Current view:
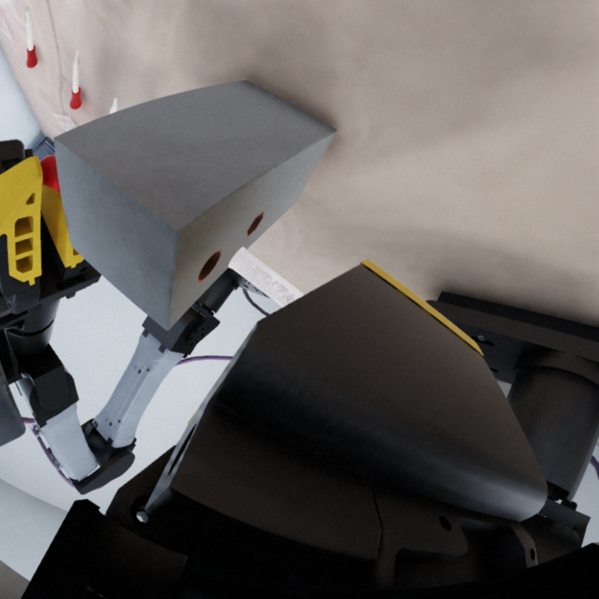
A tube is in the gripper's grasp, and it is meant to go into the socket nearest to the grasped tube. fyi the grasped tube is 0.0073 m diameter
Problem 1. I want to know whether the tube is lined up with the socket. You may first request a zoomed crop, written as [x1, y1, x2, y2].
[190, 170, 330, 310]
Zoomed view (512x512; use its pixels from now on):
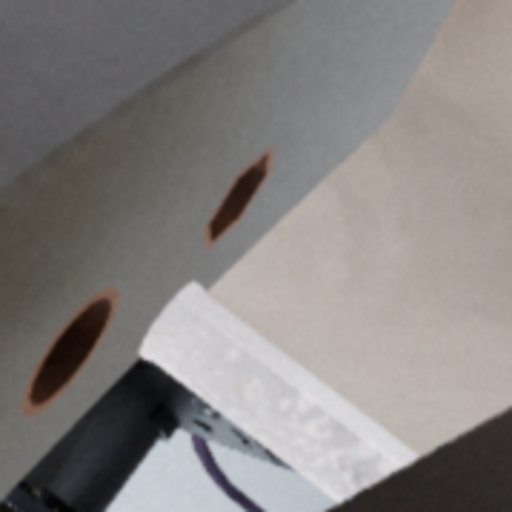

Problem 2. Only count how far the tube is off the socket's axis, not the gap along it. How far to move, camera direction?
4 mm away from the camera.

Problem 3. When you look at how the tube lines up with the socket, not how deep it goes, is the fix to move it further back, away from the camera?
Yes

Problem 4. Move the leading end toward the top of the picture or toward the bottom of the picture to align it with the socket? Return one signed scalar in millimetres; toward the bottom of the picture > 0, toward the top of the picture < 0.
7

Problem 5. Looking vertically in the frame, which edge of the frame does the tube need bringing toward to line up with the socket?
The bottom edge

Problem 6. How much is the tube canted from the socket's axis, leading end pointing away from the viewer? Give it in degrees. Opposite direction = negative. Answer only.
-2

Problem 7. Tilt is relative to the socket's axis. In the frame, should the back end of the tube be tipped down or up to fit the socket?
up

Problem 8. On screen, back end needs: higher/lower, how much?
Higher, 2°
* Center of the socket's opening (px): (70, 352)
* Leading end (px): (168, 318)
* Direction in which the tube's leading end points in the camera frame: [-0.79, -0.61, -0.07]
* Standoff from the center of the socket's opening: 6 mm
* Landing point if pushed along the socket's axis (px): (108, 275)
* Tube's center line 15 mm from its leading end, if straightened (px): (321, 428)
